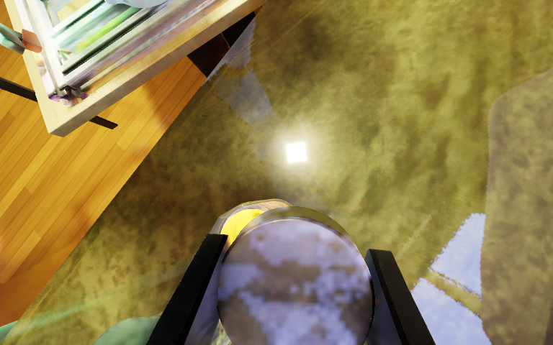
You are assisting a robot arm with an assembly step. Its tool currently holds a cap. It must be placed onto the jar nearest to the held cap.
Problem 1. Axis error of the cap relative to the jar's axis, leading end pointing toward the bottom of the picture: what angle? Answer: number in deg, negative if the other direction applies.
-9
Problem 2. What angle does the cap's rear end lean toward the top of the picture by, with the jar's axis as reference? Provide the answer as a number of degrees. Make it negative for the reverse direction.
-9
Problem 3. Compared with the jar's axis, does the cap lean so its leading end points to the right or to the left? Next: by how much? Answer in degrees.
left, 4°
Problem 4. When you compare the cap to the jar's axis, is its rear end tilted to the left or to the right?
right
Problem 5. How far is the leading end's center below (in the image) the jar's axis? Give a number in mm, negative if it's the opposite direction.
4
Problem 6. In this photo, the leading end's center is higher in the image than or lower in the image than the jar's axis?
lower
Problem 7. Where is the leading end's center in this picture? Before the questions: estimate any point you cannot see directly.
(293, 275)
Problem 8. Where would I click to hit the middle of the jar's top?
(246, 248)
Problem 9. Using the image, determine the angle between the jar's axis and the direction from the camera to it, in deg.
20°
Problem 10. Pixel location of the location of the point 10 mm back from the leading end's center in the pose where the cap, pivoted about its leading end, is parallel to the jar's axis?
(289, 285)
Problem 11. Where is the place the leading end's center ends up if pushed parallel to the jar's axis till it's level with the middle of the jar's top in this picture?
(300, 258)
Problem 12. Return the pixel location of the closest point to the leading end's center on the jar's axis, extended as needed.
(221, 261)
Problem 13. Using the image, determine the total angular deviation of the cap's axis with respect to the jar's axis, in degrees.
9°
